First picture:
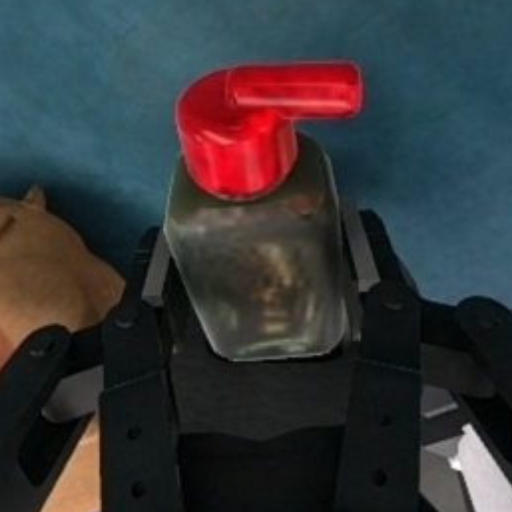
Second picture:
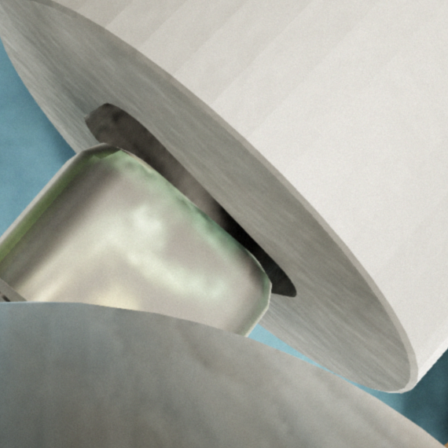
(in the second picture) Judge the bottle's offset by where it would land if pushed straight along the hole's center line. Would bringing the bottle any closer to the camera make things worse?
Yes
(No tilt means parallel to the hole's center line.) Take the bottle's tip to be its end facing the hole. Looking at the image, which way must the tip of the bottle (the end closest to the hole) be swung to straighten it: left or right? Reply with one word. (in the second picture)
right
